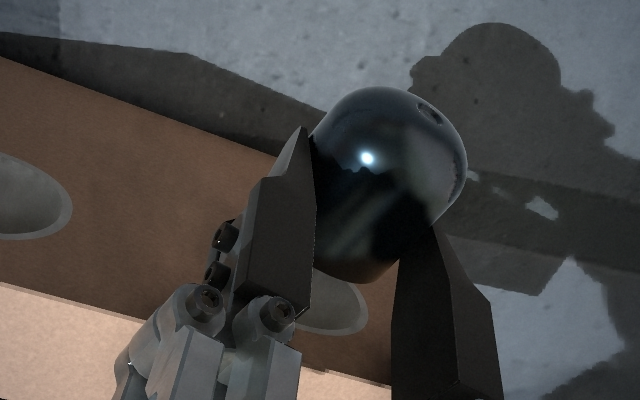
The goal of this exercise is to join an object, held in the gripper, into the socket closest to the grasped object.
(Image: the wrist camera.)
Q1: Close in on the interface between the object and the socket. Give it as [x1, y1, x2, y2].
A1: [120, 0, 500, 380]
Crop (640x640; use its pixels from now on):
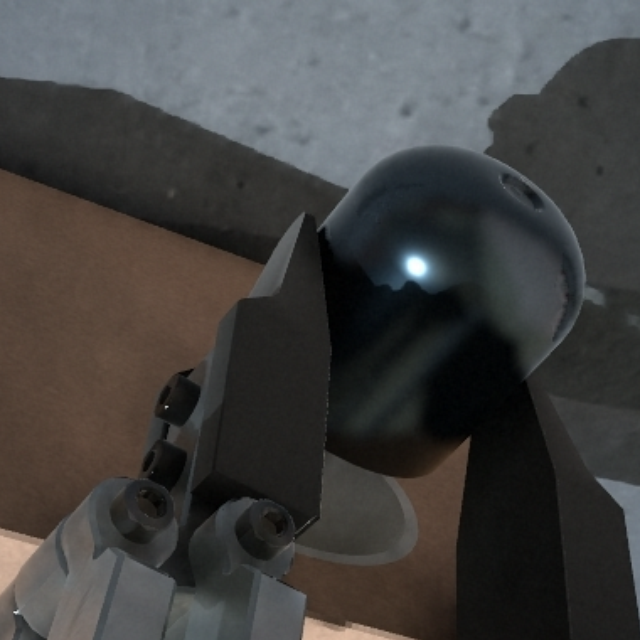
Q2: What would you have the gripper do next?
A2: Tilt the object's tail end 11° to the left and 7° away from the viewer, pivoting on its leading end. Move the object 4.7 mm toward the viewer. Then slide it straight in.
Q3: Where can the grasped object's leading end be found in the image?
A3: [345, 390]
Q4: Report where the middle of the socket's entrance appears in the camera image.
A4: [294, 478]
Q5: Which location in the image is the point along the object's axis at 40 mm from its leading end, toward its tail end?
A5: [514, 200]
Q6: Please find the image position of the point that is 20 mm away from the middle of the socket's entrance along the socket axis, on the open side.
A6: [351, 374]
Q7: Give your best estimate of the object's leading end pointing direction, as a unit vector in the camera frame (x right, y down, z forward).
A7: [-0.56, 0.66, 0.51]
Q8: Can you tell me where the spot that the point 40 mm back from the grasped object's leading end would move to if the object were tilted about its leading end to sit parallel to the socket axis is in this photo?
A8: [471, 159]
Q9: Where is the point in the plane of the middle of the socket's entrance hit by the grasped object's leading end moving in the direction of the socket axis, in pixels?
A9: [303, 465]
